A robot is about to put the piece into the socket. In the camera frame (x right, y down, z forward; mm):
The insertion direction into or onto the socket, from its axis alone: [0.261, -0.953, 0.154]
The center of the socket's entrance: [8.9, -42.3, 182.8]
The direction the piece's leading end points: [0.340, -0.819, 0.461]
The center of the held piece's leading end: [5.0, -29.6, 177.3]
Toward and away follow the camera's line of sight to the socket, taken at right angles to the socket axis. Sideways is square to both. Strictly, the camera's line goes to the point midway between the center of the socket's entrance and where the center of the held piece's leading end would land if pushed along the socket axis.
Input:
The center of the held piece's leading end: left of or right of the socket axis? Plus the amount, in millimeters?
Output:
0.4 mm left
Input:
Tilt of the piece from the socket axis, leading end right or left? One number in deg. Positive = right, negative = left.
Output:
7
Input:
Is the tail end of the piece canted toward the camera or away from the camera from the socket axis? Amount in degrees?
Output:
19° toward
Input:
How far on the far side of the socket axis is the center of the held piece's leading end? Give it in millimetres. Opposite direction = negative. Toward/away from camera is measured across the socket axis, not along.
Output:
-3.3
